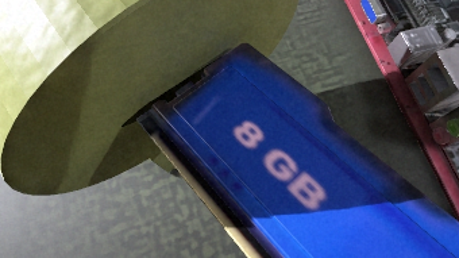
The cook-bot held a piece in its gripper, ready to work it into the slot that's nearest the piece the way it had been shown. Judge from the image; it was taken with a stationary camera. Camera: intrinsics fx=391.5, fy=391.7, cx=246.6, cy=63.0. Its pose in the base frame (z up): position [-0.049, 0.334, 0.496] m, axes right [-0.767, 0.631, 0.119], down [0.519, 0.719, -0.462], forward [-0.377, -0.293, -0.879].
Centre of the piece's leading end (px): x=193, y=81
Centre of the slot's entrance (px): x=179, y=89
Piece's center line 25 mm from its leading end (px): x=260, y=146
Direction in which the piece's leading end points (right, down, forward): [-0.65, -0.53, 0.54]
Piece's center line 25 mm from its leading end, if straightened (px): x=257, y=161
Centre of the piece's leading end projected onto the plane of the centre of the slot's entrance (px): x=187, y=74
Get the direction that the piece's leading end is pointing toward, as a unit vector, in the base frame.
[0.02, -0.95, -0.30]
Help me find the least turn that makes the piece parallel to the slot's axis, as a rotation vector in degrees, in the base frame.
[-18, 0, -1]
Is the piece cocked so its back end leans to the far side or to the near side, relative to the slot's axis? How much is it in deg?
17° to the near side
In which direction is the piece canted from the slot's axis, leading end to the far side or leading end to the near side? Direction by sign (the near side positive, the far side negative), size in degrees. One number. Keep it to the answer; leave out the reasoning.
-17
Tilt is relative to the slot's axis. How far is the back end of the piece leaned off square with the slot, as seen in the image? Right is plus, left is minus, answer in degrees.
5°
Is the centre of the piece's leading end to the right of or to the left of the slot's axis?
Right
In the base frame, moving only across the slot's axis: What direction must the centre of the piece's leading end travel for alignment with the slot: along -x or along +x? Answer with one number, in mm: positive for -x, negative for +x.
-3
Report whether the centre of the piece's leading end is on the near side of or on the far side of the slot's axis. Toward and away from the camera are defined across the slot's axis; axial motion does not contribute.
Near side
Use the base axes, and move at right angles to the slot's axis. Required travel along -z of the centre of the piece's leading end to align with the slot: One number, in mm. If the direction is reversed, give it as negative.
6
